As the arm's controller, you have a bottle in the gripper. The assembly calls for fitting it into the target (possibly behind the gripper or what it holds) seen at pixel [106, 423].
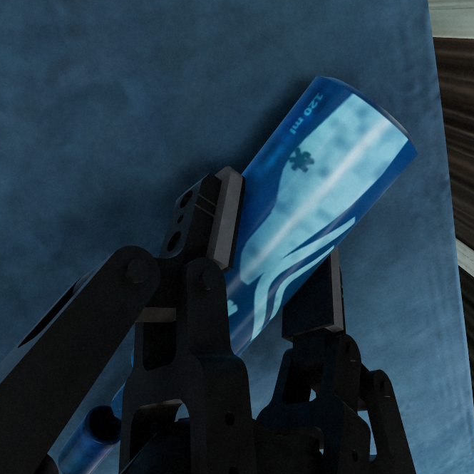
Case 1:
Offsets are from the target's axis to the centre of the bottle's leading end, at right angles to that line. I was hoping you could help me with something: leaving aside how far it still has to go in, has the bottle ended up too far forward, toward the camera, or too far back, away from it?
forward
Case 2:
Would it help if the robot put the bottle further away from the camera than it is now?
Yes
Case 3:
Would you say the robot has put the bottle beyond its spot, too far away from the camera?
No
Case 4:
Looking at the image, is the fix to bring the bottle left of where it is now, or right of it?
The fix is to bring it left.
